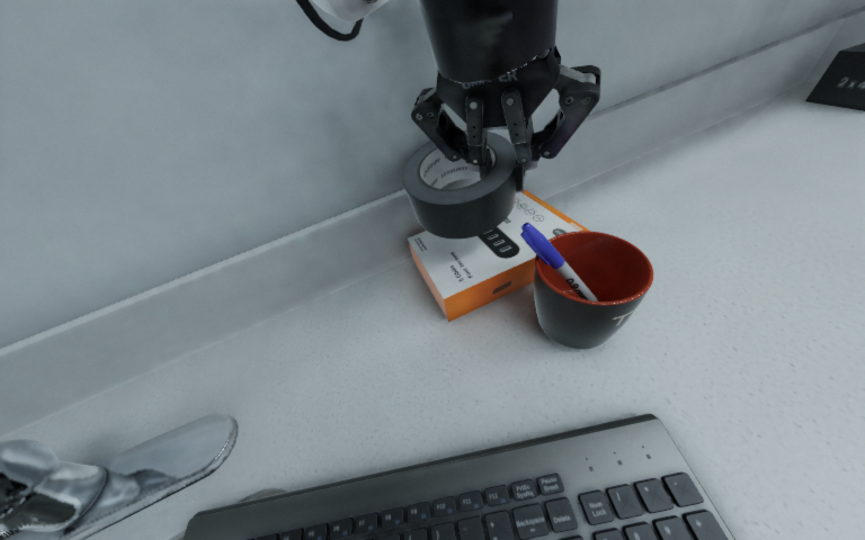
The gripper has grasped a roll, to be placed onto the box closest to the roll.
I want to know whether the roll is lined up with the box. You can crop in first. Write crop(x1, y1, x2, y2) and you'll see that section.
crop(360, 70, 710, 420)
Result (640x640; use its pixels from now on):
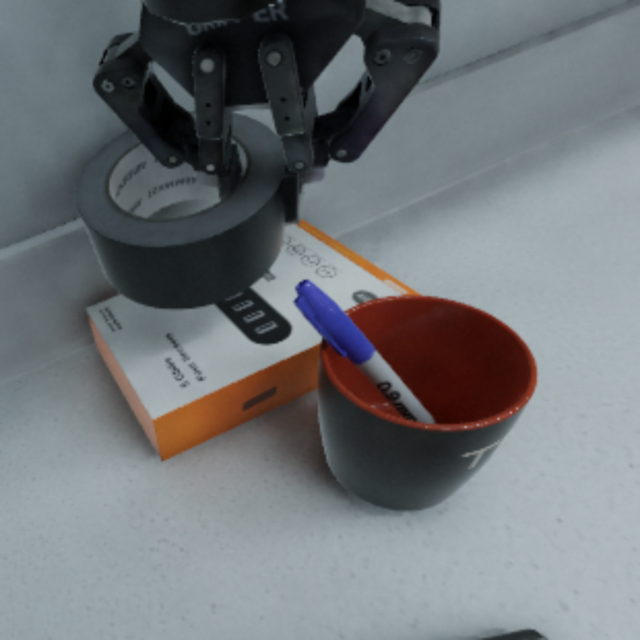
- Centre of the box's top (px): (240, 302)
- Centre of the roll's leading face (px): (188, 239)
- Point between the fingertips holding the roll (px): (264, 208)
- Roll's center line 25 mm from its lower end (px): (182, 207)
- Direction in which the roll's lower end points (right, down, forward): [0.23, 0.54, 0.81]
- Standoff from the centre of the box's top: 53.7 mm
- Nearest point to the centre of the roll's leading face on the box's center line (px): (236, 235)
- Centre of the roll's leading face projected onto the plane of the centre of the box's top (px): (196, 304)
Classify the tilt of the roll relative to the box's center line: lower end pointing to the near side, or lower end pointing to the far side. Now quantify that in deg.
11° to the far side
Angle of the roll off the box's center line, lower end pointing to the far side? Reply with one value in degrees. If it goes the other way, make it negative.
11
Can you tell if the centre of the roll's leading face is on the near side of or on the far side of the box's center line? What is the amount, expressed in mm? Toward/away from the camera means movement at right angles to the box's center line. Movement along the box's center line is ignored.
Unclear from this view: probably between 1.0 mm to the near side and 9.0 mm to the far side. I'd look again from closer, or from another side.
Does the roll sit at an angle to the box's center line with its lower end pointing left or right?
Right
